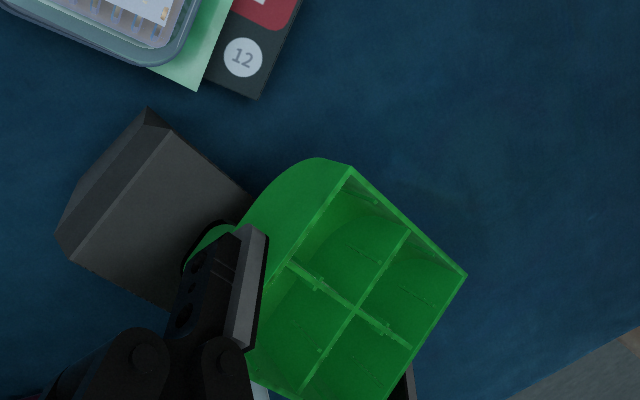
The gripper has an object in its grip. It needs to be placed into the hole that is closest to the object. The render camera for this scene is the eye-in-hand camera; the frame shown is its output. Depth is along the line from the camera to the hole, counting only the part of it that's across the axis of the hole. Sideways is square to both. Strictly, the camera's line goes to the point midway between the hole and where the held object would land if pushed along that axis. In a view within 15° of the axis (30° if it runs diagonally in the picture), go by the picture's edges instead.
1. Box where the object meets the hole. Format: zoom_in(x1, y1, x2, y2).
zoom_in(50, 80, 370, 400)
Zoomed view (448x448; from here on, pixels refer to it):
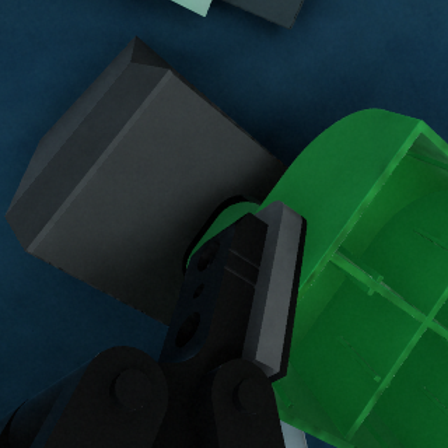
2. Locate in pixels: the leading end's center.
(288, 284)
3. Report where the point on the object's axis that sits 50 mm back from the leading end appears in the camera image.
(366, 367)
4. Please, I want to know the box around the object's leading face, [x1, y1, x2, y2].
[172, 189, 384, 366]
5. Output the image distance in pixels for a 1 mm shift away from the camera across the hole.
2.8
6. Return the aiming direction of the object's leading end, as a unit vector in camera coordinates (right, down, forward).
[-0.46, -0.21, 0.86]
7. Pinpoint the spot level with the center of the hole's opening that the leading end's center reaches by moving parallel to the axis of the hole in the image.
(279, 278)
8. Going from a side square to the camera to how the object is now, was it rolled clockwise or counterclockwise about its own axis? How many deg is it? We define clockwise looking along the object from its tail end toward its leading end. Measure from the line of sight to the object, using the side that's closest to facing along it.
Counterclockwise, 13°
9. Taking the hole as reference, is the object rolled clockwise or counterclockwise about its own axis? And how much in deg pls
Counterclockwise, 2°
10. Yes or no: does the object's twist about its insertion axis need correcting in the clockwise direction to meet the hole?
Yes
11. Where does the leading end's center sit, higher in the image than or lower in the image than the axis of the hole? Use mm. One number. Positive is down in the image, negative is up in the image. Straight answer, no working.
-0.1
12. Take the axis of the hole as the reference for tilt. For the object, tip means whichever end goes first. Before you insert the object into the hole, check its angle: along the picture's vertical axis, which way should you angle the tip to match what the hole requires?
Down
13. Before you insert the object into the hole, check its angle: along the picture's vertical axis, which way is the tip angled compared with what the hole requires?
Up
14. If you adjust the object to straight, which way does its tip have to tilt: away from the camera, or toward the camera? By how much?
Toward the camera, 7 degrees
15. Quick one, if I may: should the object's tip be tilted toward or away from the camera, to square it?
Toward
